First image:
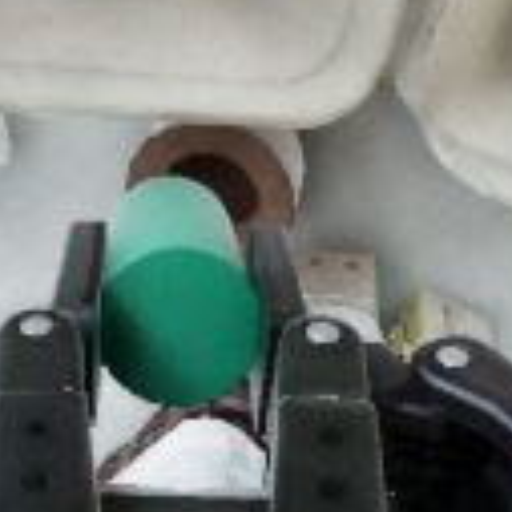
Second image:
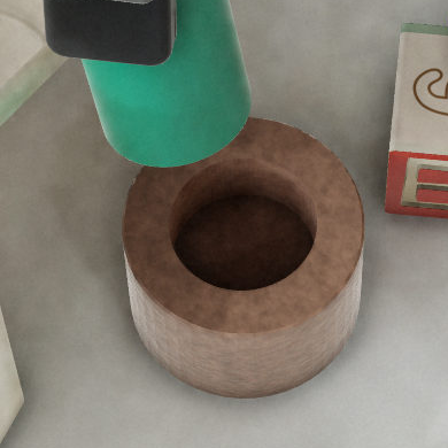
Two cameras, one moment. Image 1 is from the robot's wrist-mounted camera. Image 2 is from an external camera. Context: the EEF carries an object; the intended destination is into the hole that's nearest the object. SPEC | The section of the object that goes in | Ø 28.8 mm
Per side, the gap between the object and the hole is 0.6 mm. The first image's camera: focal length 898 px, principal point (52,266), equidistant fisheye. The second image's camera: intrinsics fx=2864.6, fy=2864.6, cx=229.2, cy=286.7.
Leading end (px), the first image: (170,237)
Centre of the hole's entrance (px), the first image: (207,203)
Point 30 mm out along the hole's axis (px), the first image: (187,248)
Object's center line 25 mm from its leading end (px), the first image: (172,267)
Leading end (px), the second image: (177,110)
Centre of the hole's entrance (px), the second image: (243,223)
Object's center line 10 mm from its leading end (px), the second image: (166,74)
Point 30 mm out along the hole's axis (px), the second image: (241,158)
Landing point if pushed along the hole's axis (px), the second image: (185,220)
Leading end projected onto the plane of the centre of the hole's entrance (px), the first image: (206,163)

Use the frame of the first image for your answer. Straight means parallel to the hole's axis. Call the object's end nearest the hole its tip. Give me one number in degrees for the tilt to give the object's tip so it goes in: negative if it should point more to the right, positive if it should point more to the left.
-8°

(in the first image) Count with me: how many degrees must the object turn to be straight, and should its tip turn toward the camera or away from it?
15 degrees, toward the camera.

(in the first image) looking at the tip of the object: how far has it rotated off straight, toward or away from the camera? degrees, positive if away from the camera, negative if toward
+15°

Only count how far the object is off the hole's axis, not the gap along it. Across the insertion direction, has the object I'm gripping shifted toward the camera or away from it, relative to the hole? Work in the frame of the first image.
It has shifted toward the camera.

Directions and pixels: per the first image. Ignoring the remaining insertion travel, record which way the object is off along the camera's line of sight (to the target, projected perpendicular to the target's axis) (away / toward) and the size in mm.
Toward, 10.6 mm

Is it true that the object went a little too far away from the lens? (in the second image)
Yes

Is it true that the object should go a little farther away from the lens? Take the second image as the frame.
No
